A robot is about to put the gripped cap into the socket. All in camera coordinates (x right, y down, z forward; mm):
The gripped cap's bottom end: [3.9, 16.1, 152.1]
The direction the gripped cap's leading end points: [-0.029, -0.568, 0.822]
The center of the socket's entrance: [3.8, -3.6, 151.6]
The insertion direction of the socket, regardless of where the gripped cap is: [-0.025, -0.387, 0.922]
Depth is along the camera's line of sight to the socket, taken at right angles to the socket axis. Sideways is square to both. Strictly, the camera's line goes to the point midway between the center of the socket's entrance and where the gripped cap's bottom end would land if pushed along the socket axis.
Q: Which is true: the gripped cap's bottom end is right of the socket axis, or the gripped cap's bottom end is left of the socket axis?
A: Left
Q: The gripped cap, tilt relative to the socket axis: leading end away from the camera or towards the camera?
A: Towards
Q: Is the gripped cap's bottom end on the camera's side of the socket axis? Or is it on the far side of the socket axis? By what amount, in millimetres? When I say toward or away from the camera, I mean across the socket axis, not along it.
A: Far side, 18.2 mm
